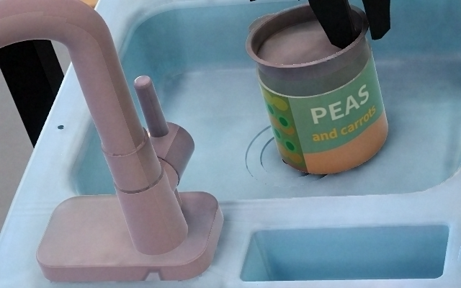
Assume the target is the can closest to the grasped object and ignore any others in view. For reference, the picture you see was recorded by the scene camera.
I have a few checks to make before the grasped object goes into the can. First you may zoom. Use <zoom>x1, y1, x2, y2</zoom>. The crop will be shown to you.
<zoom>210, 0, 430, 220</zoom>
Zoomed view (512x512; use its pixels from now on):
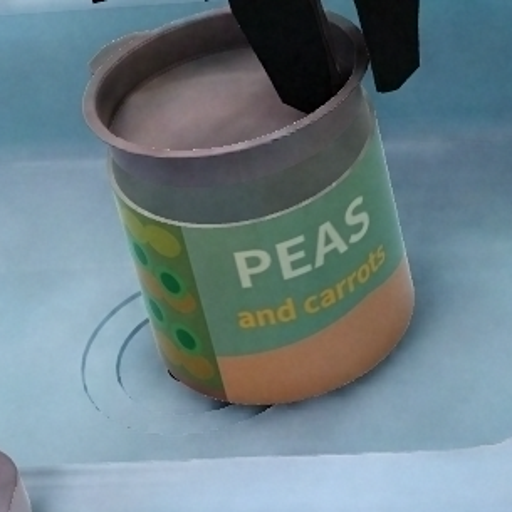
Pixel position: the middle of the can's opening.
(240, 139)
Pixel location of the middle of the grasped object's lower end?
(234, 115)
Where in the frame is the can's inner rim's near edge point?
(260, 218)
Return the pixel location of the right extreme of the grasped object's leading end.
(361, 84)
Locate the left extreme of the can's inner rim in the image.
(111, 171)
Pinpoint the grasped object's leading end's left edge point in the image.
(107, 147)
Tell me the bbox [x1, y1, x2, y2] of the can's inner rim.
[111, 58, 370, 224]
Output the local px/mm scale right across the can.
4.4
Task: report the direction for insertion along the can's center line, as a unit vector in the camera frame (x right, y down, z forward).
[0.23, 0.74, 0.63]
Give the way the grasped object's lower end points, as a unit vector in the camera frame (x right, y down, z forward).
[0.24, 0.81, 0.54]
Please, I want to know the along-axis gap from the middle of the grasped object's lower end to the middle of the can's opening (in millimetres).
7.6 mm
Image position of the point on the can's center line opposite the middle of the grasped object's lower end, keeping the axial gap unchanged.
(233, 113)
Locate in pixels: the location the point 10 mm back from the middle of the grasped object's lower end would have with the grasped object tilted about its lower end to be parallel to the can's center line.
(225, 81)
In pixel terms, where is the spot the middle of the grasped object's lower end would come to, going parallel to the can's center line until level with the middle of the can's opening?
(240, 141)
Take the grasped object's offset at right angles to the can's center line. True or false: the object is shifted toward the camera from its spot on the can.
True
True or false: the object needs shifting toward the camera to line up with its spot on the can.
False
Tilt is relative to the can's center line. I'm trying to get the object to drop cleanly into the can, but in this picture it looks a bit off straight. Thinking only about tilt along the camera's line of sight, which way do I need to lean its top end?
Toward the camera
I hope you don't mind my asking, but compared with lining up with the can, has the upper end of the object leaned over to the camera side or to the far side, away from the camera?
Far side
